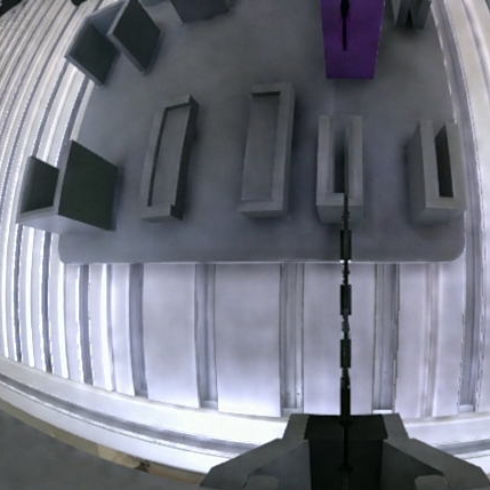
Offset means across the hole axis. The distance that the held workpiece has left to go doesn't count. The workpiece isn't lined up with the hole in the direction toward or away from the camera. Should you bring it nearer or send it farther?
Nearer

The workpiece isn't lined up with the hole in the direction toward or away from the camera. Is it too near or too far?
Too far

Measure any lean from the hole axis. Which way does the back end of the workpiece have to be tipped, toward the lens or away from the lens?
Toward the lens

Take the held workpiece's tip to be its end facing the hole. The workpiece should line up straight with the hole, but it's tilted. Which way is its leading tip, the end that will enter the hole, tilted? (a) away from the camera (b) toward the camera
b

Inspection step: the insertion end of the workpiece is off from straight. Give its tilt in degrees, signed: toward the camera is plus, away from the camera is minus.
1.8°
